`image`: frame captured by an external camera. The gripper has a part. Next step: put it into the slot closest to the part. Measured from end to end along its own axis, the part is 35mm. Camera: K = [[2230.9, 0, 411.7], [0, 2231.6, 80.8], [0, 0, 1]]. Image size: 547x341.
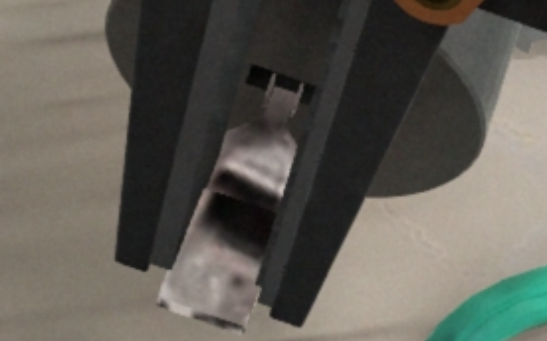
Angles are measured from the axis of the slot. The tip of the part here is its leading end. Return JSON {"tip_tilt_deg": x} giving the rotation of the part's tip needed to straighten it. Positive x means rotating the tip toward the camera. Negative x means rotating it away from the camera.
{"tip_tilt_deg": -7.1}
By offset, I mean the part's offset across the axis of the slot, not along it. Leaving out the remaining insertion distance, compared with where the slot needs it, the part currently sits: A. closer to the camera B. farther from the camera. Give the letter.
A
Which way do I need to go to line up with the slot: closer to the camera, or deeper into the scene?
Deeper into the scene.
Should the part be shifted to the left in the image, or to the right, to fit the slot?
It should be shifted to the right.
